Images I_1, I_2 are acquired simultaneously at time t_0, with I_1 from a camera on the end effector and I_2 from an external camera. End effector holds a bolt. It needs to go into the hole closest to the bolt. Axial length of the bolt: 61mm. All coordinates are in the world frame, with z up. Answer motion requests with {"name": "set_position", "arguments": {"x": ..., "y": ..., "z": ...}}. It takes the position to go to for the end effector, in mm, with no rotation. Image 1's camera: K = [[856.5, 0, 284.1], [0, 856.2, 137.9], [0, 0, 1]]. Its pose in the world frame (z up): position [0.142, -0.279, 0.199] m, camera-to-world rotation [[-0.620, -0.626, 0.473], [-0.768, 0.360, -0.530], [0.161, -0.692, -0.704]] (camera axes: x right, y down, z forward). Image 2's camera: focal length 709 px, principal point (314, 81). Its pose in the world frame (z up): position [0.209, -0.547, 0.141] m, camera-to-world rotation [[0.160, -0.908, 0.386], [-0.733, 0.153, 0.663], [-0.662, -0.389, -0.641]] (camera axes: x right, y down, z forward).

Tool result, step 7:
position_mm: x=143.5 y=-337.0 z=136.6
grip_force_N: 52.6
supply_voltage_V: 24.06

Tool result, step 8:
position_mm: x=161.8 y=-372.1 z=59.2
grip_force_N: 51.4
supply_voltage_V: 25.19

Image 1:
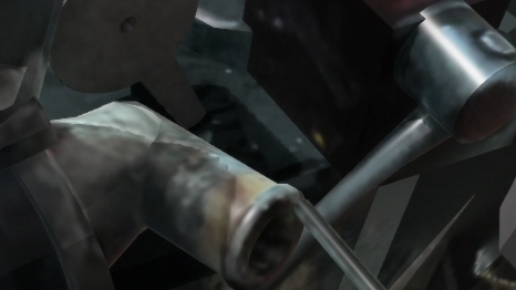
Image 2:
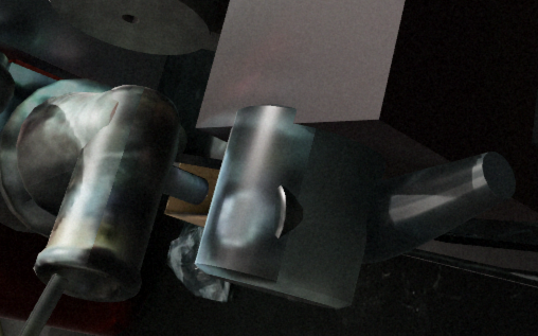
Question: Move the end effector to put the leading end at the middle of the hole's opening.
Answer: {"name": "set_position", "arguments": {"x": 233.5, "y": -371.0, "z": 60.7}}

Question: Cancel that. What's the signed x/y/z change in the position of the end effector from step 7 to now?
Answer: x=18.3 y=-35.1 z=-77.4

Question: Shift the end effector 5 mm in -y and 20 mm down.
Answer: {"name": "set_position", "arguments": {"x": 161.8, "y": -377.1, "z": 39.2}}
